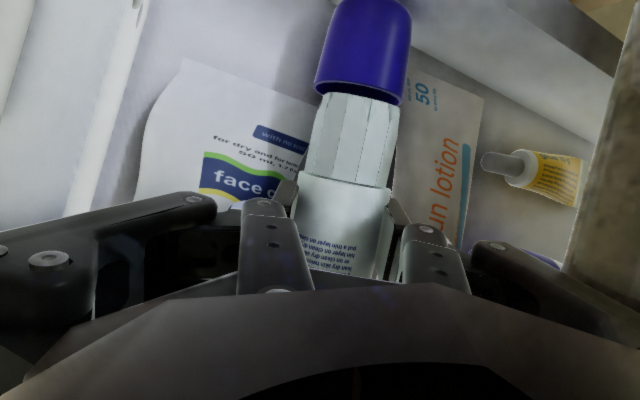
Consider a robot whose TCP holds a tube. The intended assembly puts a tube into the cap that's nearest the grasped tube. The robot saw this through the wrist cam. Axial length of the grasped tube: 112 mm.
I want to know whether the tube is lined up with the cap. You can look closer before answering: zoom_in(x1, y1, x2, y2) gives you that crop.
zoom_in(240, 0, 570, 330)
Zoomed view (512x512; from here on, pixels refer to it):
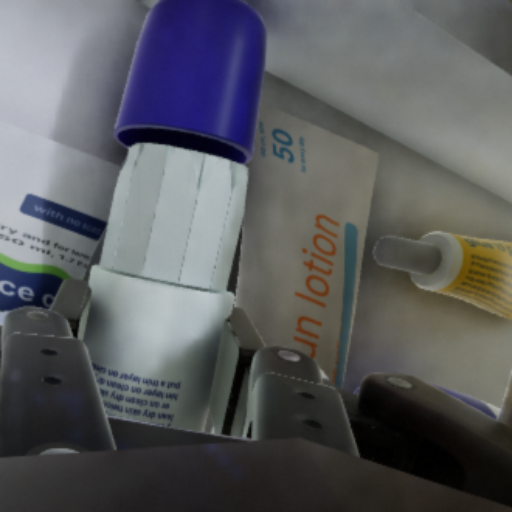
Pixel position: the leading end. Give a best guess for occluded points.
(187, 159)
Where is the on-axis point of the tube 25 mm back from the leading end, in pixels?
(165, 260)
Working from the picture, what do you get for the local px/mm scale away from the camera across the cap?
0.9
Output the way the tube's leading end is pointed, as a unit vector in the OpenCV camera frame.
[0.20, -0.97, -0.12]
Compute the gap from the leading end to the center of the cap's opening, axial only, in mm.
4.2 mm
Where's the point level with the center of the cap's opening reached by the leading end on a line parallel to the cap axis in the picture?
(190, 142)
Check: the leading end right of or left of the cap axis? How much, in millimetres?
right, 2.0 mm
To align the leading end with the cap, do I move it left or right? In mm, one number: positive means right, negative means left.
-2.0
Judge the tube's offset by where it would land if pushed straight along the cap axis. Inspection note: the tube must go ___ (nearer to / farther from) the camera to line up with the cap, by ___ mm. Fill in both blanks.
Farther from, 8.0 mm
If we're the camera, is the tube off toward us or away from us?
toward us
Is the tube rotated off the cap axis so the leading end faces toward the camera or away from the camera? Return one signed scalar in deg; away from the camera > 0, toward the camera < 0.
-4
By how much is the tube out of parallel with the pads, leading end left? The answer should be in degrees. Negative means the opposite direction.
-2
